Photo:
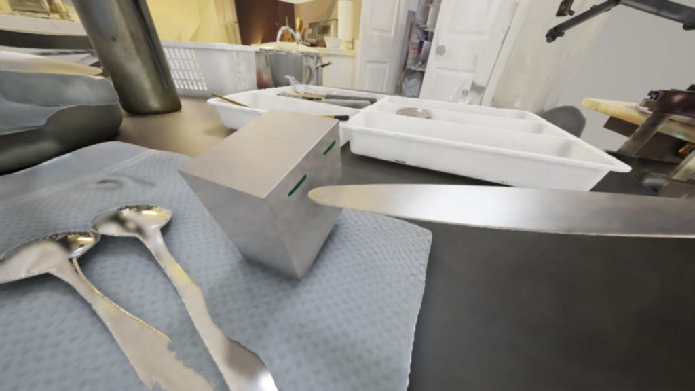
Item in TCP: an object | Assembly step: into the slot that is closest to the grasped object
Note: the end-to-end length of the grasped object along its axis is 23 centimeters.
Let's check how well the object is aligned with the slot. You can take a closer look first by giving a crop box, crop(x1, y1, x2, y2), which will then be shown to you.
crop(270, 130, 420, 280)
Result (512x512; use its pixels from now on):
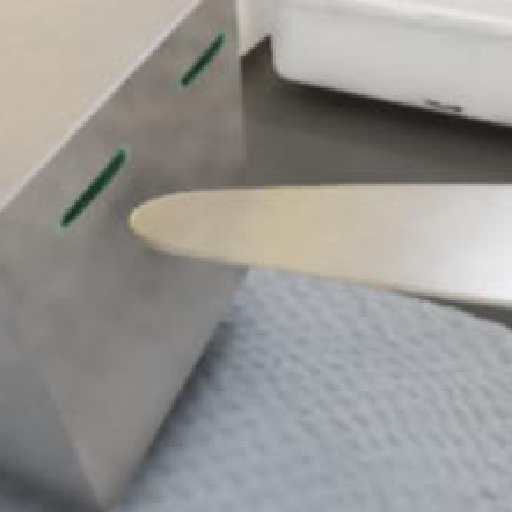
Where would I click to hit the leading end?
(129, 218)
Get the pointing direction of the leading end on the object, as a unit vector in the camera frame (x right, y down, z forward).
[-0.95, -0.06, 0.32]
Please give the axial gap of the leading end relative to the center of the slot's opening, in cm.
0.26 cm
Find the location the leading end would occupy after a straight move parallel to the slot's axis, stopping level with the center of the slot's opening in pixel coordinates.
(110, 213)
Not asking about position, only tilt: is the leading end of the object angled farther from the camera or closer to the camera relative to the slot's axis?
Farther
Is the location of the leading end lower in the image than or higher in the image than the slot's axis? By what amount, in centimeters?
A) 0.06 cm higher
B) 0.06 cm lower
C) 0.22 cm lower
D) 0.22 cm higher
C
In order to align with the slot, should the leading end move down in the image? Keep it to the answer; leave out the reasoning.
No
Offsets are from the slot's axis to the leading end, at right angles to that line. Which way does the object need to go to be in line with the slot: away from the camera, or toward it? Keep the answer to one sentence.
It needs to go toward the camera.
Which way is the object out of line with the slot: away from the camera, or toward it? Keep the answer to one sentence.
It is out of line away from the camera.
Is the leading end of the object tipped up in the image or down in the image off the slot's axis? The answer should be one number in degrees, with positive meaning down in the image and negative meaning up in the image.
12
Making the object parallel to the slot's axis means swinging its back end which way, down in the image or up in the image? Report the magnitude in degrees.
Down, 12°
